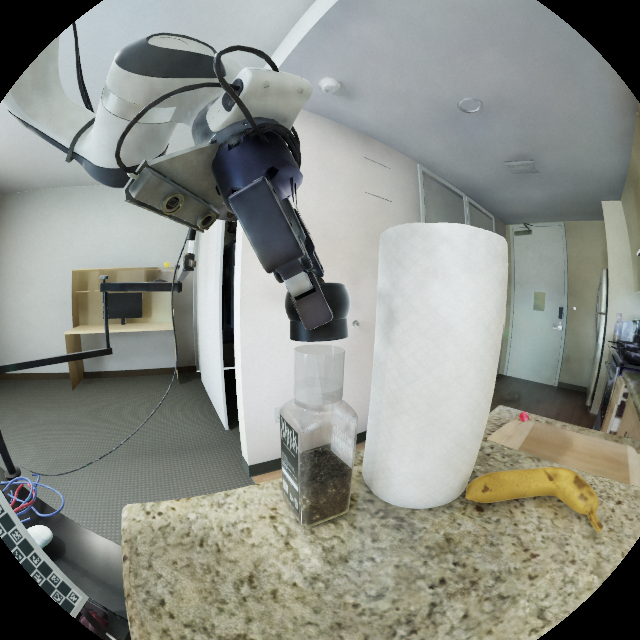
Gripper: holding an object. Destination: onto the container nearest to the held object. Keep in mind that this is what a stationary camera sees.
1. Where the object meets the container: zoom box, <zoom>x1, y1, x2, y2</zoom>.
<zoom>280, 290, 390, 400</zoom>
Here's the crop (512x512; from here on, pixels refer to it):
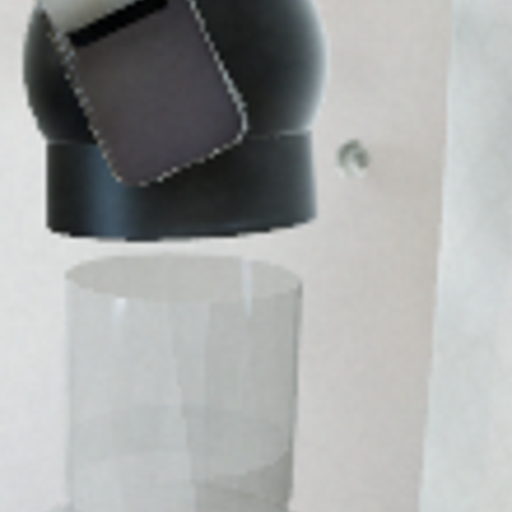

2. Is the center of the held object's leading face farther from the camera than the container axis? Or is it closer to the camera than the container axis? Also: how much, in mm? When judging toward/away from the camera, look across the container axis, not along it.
Can't tell exactly from this view: somewhere between 7 mm closer and 10 mm farther. I'd look again from closer, or from another side.

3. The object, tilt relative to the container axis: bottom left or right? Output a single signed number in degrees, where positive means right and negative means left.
+4

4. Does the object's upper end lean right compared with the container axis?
No

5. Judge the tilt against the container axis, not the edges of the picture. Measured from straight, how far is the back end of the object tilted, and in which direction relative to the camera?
2°, away from the camera

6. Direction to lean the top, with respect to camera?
Toward the camera.

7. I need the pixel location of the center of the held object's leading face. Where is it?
(182, 221)

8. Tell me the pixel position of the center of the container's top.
(183, 275)

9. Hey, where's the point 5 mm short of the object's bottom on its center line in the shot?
(181, 192)

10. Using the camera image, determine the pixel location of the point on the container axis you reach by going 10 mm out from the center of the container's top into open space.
(184, 219)

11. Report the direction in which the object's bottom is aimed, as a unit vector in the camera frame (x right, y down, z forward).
[0.04, 1.00, 0.07]

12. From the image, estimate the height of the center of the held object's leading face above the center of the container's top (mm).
10

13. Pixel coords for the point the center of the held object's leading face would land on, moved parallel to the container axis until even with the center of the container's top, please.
(181, 275)
